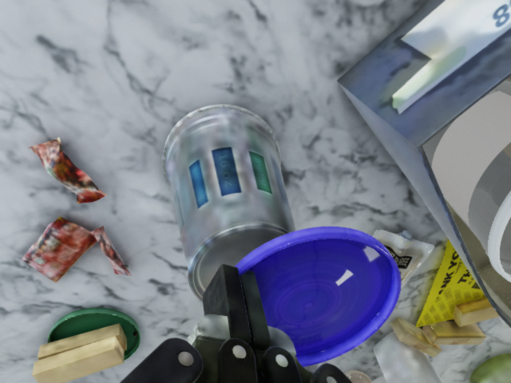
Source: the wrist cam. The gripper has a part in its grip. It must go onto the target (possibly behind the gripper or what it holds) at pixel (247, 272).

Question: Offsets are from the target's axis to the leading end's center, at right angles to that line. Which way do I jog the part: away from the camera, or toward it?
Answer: away

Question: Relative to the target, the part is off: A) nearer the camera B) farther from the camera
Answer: A

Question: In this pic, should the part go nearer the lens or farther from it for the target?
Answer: Farther

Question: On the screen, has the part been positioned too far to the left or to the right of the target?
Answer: It has been positioned too far to the right.
